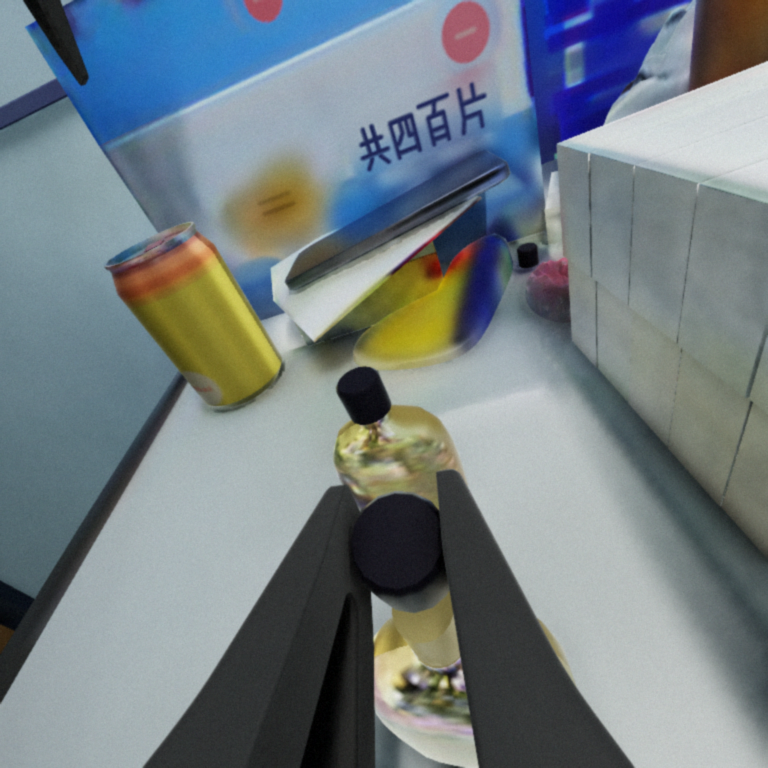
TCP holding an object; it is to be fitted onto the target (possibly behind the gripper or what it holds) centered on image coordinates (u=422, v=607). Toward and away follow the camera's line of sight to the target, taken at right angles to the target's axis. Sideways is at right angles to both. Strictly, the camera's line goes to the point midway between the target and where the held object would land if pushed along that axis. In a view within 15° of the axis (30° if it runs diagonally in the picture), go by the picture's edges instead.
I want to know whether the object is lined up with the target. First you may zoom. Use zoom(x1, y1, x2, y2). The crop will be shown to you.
zoom(330, 470, 550, 690)
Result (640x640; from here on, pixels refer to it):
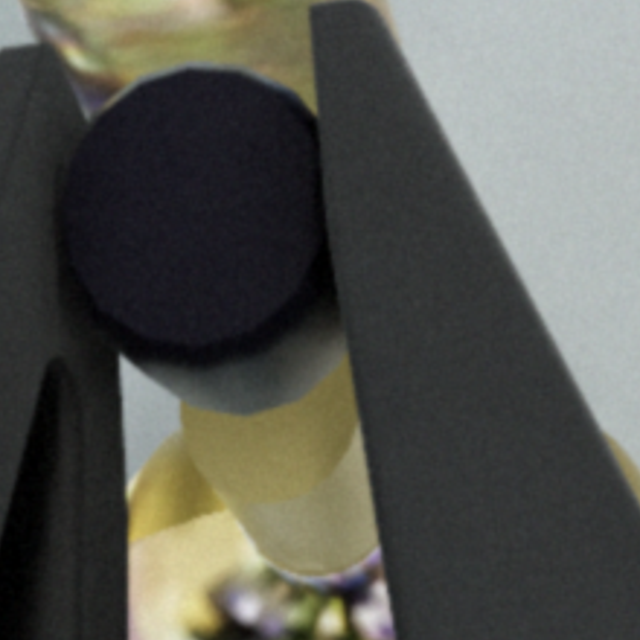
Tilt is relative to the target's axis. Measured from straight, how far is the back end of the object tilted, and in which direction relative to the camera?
16°, toward the camera
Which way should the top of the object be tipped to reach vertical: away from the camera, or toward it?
away
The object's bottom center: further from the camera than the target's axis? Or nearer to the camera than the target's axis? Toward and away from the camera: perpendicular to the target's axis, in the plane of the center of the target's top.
Further
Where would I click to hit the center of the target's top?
[268, 398]
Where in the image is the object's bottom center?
[238, 270]
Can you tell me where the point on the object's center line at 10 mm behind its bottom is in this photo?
[207, 221]
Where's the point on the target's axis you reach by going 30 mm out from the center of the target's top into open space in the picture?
[91, 123]
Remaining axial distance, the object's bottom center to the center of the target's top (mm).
10.1 mm
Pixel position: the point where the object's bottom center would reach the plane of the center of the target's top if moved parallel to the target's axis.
[284, 348]
